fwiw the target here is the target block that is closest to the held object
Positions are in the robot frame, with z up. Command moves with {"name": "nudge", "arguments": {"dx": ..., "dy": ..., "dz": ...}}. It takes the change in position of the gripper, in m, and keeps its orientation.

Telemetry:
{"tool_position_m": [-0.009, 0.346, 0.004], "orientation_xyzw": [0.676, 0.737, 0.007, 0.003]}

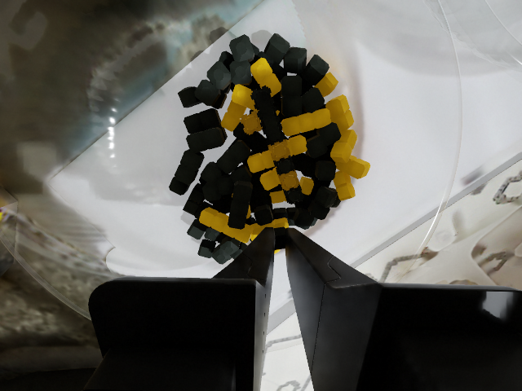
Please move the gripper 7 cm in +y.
{"name": "nudge", "arguments": {"dx": 0.000, "dy": 0.070, "dz": 0.000}}
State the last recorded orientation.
[0.676, 0.737, 0.007, 0.003]
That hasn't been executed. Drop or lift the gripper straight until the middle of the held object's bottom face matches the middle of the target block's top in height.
{"name": "nudge", "arguments": {"dx": 0.000, "dy": 0.000, "dz": -0.003}}
